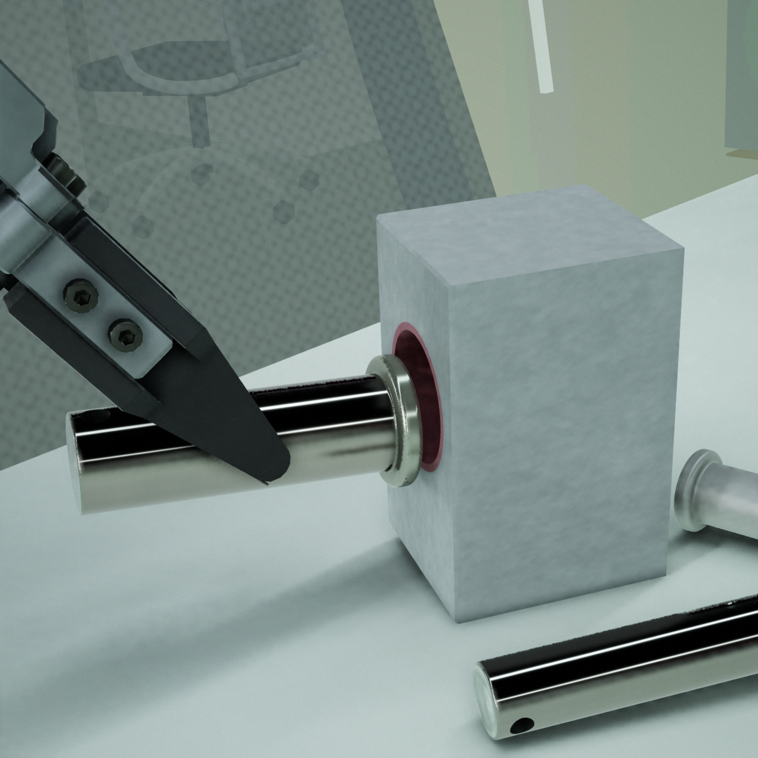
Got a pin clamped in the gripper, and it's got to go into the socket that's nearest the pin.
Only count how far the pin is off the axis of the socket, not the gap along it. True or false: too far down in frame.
True

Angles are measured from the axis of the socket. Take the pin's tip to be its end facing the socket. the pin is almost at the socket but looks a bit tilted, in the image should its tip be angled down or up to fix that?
its tip should be angled up.

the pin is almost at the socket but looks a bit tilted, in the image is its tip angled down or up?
its tip is angled down.

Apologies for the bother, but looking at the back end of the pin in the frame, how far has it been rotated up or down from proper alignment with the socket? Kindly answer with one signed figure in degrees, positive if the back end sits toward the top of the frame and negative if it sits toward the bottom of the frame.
+3°

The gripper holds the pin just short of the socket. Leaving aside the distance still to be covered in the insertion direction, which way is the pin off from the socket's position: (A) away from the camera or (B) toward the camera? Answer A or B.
A

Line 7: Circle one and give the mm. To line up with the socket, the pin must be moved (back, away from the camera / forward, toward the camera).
Forward, toward the camera, 2 mm
